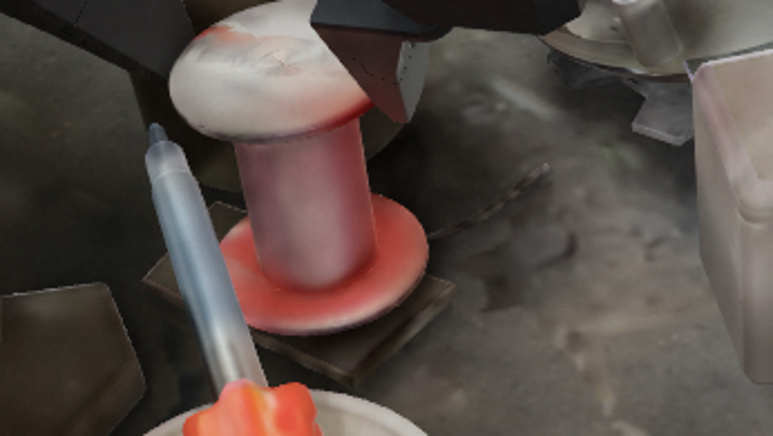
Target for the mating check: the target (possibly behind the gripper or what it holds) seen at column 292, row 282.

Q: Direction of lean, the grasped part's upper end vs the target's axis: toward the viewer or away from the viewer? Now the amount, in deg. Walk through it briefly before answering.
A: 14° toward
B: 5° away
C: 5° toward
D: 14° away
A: If it were straight, the grasped part would be seen about 44° from end-on
It's seen about 49° from end-on
Its upper end leans 49 - 44 = 5° away from the viewer, so its lower end points toward the viewer
Answer: B
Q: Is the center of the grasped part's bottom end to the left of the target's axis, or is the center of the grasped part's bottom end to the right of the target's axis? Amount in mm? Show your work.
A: Lower end at (319, 264), target at (292, 282)
Gap along the axis ≈ 5.4 mm
Pushed straight on, it lands at (322, 278)
Its miss has a component of 30.1 px to the right
Scale that way ≈ 3.81 px/mm
Offset = 30.1 / 3.81 = 7.9 mm
Answer: right, 7.9 mm
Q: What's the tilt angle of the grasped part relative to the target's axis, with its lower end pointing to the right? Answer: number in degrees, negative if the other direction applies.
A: -1
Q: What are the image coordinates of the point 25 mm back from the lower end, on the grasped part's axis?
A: (305, 191)
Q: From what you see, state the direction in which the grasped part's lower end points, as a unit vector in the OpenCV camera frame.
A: [0.24, 0.74, 0.63]
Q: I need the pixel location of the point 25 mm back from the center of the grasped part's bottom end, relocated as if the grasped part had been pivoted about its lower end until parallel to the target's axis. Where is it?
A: (304, 196)
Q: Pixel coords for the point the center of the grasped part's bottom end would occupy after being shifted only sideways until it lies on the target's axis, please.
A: (289, 268)
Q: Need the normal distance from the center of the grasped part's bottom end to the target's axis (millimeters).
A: 7.9 mm
